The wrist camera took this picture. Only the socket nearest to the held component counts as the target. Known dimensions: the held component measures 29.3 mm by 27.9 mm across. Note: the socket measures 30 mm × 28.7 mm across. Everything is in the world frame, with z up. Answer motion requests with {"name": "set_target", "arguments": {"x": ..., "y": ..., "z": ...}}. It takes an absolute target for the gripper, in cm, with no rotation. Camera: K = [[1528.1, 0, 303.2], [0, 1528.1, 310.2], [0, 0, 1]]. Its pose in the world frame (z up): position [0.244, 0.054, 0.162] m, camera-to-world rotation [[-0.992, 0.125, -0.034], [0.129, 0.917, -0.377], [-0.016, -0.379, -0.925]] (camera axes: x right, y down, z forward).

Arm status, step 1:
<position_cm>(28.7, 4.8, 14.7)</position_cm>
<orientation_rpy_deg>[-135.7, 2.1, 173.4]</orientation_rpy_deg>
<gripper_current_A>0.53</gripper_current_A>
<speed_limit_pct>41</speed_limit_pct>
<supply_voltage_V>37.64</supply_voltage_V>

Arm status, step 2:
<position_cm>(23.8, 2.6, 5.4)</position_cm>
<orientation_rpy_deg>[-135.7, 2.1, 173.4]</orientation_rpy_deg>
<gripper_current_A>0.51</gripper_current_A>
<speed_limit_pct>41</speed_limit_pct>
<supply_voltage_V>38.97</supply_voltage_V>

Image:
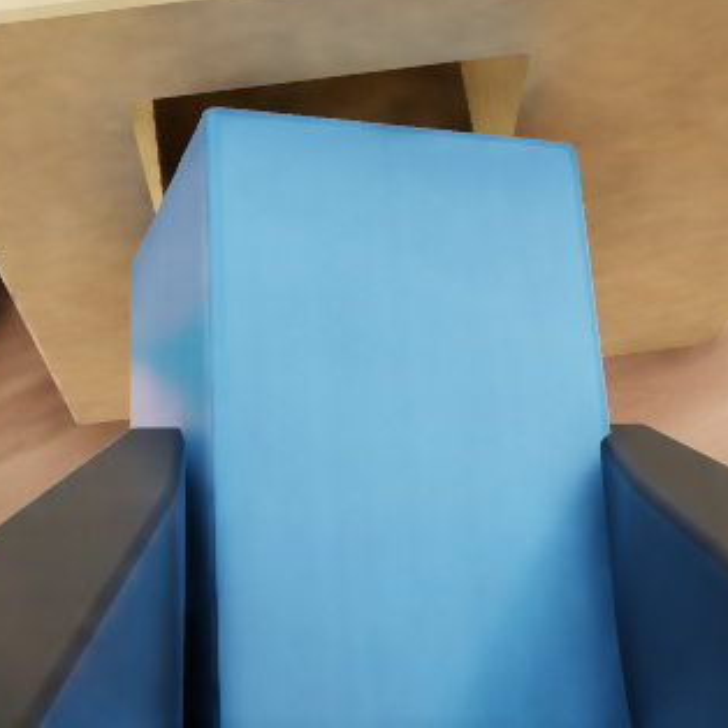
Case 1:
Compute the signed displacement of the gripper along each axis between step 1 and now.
(-4.9, -2.2, -9.3)

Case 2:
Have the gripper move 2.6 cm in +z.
{"name": "set_target", "arguments": {"x": 23.8, "y": 2.6, "z": 8.0}}

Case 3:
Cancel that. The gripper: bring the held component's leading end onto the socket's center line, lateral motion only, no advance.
{"name": "set_target", "arguments": {"x": 23.8, "y": 2.6, "z": 5.5}}
